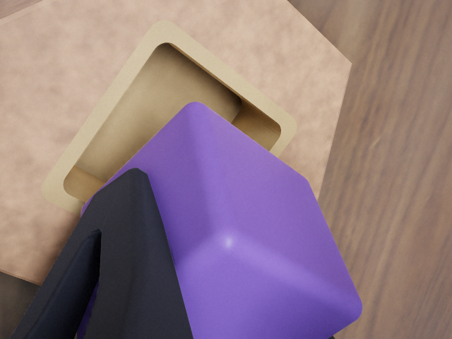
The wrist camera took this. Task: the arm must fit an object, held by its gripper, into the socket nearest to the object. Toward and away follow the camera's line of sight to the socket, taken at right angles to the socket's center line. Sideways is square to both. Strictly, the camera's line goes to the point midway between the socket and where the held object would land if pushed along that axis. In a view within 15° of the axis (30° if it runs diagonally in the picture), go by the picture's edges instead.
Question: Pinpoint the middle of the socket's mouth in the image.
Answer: (179, 156)

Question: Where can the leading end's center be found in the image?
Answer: (196, 191)

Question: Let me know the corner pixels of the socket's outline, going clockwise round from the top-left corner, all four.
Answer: (163, 36), (285, 129), (193, 254), (57, 189)

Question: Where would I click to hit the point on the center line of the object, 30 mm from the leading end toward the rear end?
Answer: (217, 289)

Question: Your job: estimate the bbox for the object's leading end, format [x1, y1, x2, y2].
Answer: [78, 93, 308, 264]

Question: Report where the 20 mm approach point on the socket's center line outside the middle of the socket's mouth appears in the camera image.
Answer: (209, 191)

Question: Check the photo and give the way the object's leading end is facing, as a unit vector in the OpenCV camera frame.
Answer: [-0.18, -0.65, 0.74]

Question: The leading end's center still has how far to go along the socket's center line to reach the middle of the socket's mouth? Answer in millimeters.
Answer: 8.1 mm

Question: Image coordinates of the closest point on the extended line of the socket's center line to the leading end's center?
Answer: (190, 169)

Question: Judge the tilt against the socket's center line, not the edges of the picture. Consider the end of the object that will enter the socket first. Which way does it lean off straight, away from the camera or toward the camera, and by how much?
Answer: Toward the camera, 6°

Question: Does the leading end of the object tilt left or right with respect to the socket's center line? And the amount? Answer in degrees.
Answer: right, 19 degrees

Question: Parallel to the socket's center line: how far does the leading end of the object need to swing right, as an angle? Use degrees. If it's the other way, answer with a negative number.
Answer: -19

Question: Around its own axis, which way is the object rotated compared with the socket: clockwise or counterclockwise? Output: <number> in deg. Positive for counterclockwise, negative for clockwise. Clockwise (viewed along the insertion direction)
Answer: -1

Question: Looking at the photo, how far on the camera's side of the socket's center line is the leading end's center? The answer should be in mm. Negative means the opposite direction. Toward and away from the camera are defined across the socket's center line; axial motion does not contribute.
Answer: -5.9

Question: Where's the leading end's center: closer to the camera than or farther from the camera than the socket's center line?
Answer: farther
